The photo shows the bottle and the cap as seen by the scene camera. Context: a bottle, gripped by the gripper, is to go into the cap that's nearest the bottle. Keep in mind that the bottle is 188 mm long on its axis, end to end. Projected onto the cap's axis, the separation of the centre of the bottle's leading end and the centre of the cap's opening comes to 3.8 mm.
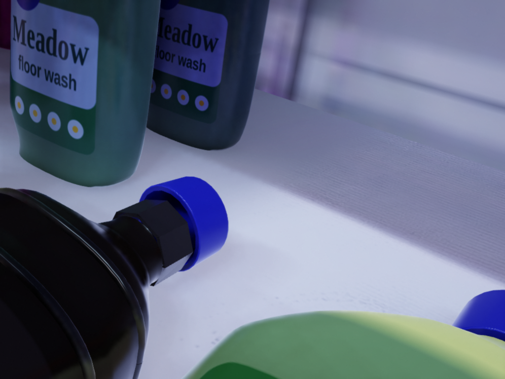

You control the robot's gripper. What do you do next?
Swing the bottle's tail end 3° toward the top of the picture and 4° to the far side, pivoting on its leading end. Move the bottle 1.3 mm toward the top of the picture and 2.1 mm to the far side. Then guide it straight in.
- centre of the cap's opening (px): (166, 229)
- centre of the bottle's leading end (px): (163, 234)
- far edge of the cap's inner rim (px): (145, 238)
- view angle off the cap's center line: 53°
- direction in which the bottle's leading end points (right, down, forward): [0.57, -0.29, 0.77]
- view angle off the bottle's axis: 50°
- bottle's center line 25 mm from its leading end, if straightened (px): (103, 260)
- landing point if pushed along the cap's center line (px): (171, 230)
